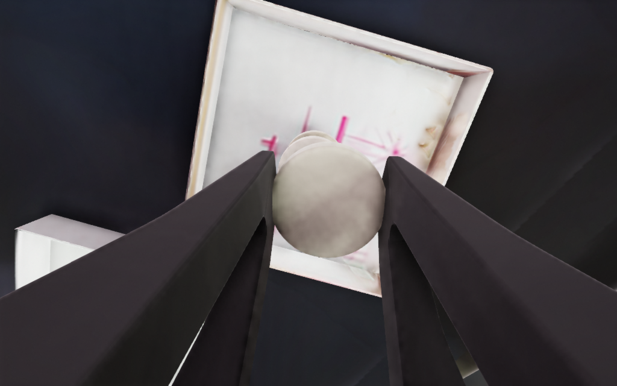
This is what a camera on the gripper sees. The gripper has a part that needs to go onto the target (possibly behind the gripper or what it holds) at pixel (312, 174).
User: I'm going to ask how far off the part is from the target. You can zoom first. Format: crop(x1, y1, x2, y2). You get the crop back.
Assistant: crop(270, 70, 440, 240)
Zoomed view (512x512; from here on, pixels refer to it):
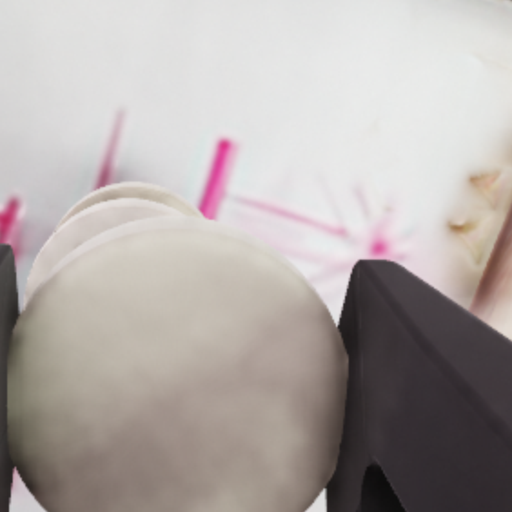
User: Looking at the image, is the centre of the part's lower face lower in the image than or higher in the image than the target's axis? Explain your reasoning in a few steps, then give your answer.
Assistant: Leading end at (172, 370), target at (128, 314)
Gap along the axis ≈ 33.8 mm
Pushed straight on, it lands at (168, 291)
Its miss has a component of 23.1 px up in the image
Scale that way ≈ 7.99 px/mm
Offset = 23.1 / 7.99 = 2.9 mm
So: Higher
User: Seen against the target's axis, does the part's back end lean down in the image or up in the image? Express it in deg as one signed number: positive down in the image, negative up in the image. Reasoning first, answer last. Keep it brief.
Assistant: Leading end at (172, 370)
10 mm back along its center line: (173, 407)
If it were straight, that would be at (174, 409)
The difference has a component of 2.3 px up in the image
At about 12.78 px/mm, that's 2.3 / 12.78 = 0.2 mm
Its back end leans asin(0.2 / 10) = 1° that way, so its leading end points down in the image
So: -1
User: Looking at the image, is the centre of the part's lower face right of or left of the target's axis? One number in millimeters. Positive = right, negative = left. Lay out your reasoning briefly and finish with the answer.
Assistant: Leading end at (172, 370), target at (128, 314)
Gap along the axis ≈ 33.8 mm
Pushed straight on, it lands at (168, 291)
Its miss has a component of 40.1 px right
Scale that way ≈ 8.16 px/mm
Offset = 40.1 / 8.16 = 4.9 mm
So: 4.9
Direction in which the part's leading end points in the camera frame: [0.06, -0.27, 0.96]
